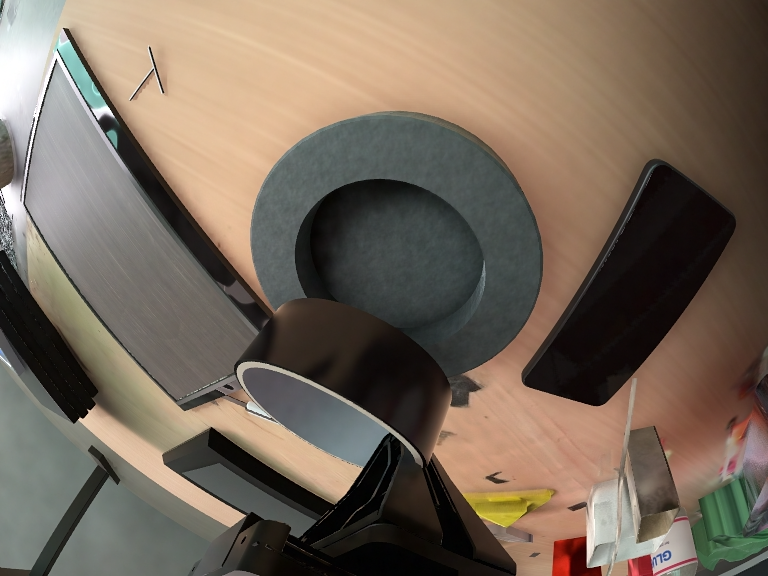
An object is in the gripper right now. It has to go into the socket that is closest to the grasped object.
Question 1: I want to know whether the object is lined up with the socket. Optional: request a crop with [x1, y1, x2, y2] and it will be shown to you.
[140, 70, 600, 530]
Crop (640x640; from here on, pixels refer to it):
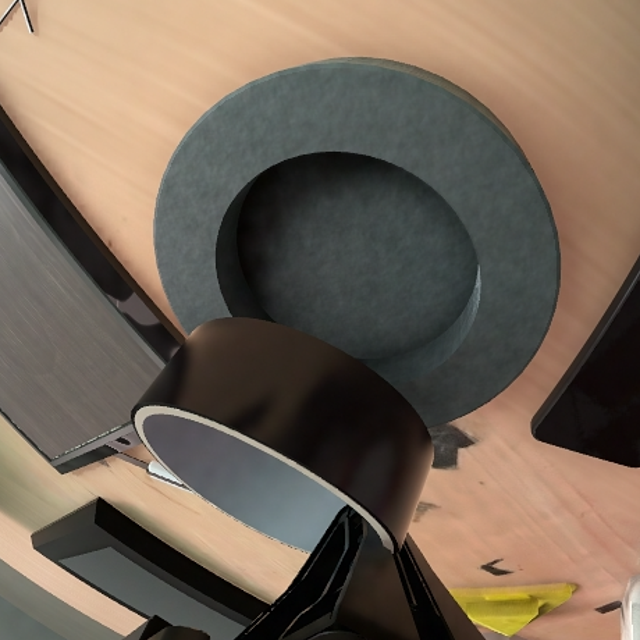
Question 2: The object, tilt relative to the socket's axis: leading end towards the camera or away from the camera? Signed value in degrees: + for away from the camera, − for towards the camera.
-15
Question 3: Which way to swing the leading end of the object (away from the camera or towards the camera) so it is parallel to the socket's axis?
Away
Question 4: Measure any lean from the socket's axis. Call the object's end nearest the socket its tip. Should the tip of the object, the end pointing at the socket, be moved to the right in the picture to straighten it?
No
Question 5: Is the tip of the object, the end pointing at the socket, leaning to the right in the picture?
Yes
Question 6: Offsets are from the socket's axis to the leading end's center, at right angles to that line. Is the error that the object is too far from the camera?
Yes
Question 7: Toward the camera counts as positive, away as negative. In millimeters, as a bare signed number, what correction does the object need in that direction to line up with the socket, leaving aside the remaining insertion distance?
33
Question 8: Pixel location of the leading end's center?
[301, 417]
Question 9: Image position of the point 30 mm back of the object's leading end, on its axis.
[255, 498]
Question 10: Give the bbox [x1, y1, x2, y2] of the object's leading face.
[186, 317, 433, 489]
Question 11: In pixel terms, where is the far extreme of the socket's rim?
[305, 378]
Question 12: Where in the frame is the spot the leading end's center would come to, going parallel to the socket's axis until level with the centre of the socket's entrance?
[322, 363]
